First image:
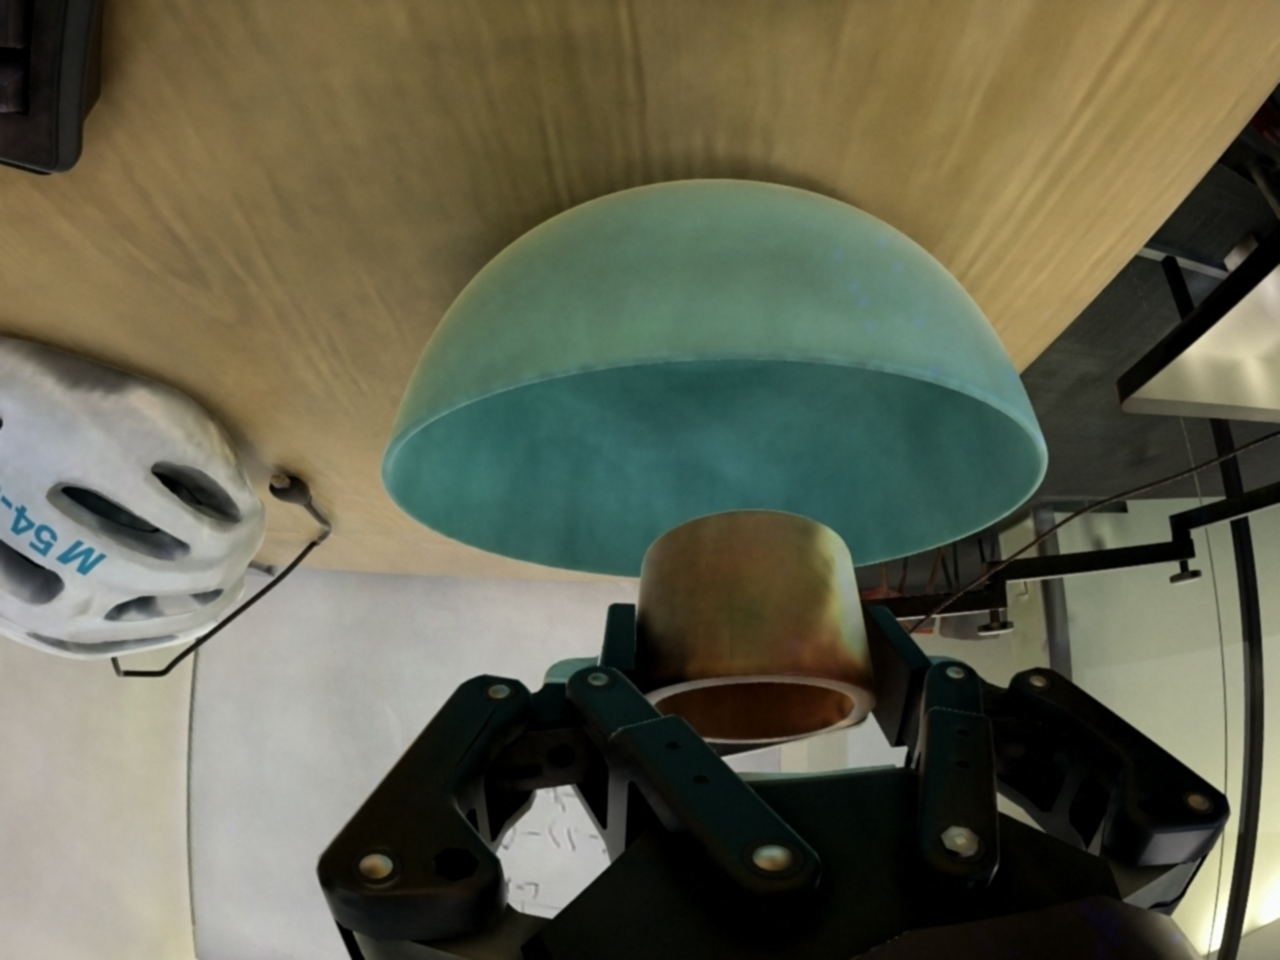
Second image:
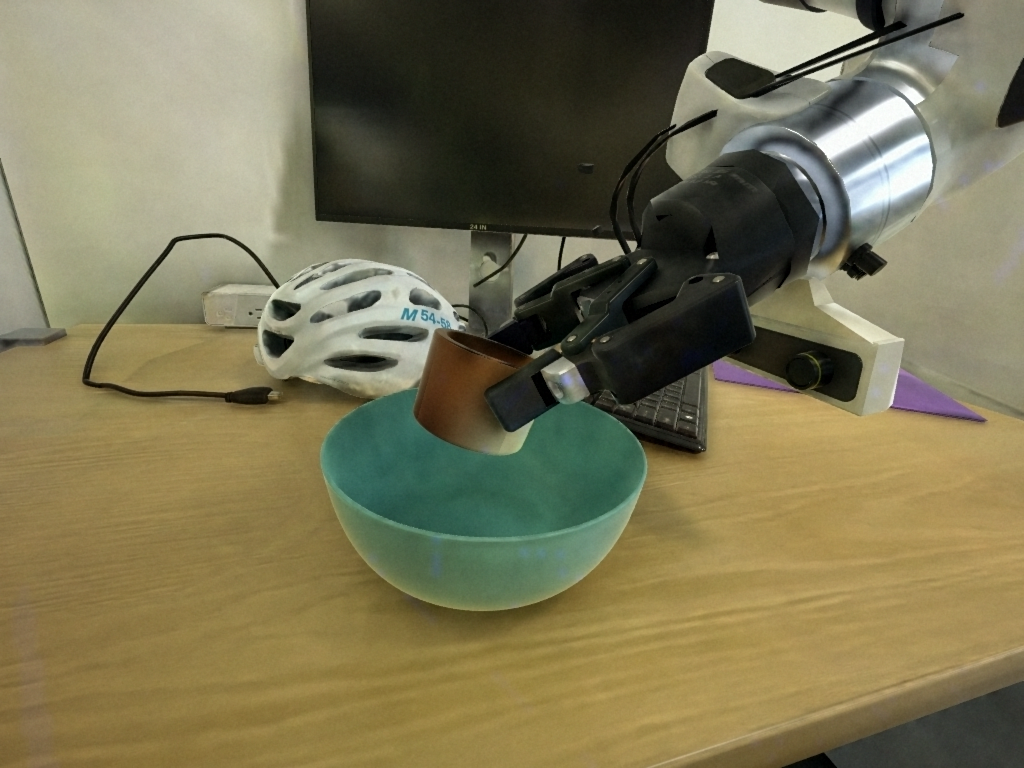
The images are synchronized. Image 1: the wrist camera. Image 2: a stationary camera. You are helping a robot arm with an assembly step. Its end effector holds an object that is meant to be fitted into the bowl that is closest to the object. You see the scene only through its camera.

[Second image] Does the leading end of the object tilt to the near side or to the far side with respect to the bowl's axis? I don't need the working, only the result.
Near side

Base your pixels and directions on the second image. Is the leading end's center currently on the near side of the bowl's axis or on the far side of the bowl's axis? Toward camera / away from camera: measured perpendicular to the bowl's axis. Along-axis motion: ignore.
Near side

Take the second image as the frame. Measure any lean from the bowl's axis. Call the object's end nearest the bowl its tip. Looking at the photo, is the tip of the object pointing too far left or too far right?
It's pointing too far left.

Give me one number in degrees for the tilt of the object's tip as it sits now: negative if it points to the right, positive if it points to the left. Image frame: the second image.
+17°
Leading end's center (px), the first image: (746, 564)
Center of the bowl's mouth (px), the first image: (716, 519)
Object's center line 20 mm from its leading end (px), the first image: (748, 629)
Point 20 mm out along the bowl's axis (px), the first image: (718, 594)
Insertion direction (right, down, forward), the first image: [0.02, -0.94, 0.33]
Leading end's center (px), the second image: (467, 429)
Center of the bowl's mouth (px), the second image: (487, 435)
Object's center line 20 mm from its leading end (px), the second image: (480, 393)
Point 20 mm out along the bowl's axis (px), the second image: (489, 401)
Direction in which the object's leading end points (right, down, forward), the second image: [-0.34, 0.92, 0.20]
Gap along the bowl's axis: 9 mm
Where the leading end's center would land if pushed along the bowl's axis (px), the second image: (466, 445)
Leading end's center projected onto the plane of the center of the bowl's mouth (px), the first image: (745, 532)

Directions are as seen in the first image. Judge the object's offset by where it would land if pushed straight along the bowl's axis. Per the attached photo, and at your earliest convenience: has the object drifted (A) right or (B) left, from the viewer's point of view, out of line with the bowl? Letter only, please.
A
